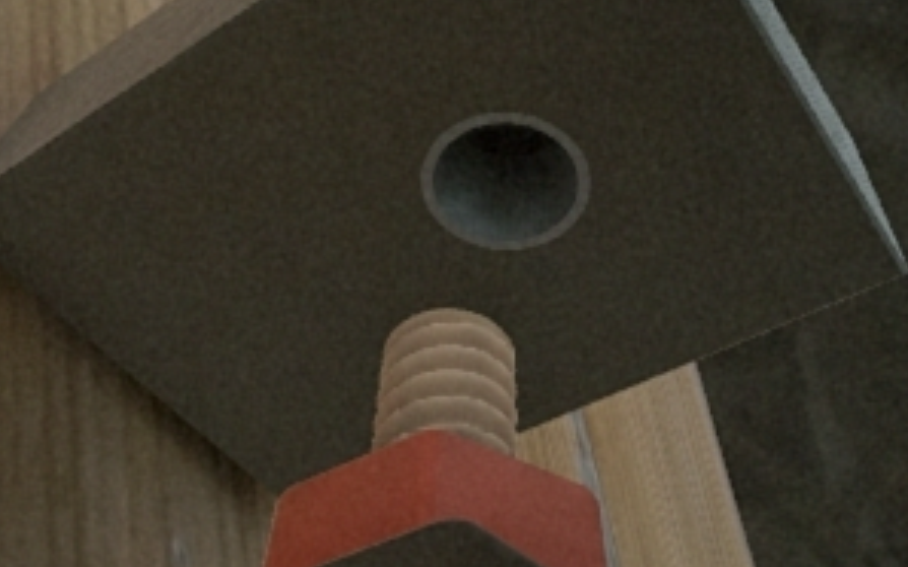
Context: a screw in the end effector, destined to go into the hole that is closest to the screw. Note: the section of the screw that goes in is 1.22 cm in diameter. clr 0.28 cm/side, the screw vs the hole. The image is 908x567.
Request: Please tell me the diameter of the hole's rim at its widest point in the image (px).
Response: 146 px
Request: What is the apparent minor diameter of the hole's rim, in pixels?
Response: 117 px
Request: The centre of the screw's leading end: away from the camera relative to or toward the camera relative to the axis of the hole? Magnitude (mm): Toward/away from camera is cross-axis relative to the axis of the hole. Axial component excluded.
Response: Toward, 4.3 mm
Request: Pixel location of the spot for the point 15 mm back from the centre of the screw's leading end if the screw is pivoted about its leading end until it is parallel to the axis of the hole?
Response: x=434, y=486
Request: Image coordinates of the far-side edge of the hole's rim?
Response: x=499, y=240
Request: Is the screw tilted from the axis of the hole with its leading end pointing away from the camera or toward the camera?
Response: Away
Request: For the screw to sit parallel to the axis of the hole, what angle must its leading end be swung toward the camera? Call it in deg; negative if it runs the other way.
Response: 3
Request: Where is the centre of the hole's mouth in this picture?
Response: x=505, y=184
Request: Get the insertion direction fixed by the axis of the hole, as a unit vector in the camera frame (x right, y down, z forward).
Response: [0.06, -0.57, 0.82]
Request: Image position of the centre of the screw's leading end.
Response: x=449, y=352
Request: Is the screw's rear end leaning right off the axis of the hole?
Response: Yes
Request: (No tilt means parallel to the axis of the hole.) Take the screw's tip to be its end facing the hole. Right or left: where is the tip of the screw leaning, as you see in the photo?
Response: left
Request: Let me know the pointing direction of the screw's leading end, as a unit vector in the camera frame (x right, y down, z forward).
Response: [0.01, -0.53, 0.85]
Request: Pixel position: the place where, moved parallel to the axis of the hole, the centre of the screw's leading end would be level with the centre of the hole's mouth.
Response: x=471, y=152
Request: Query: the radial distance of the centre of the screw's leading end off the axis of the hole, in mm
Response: 6.1 mm
